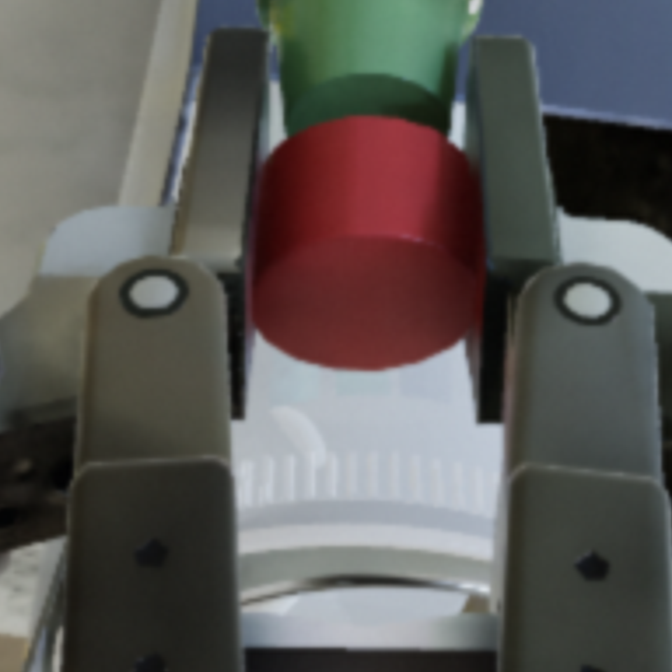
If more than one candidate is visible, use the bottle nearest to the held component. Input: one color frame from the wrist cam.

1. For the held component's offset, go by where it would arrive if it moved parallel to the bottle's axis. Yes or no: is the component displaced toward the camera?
No
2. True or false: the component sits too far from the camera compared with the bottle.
True
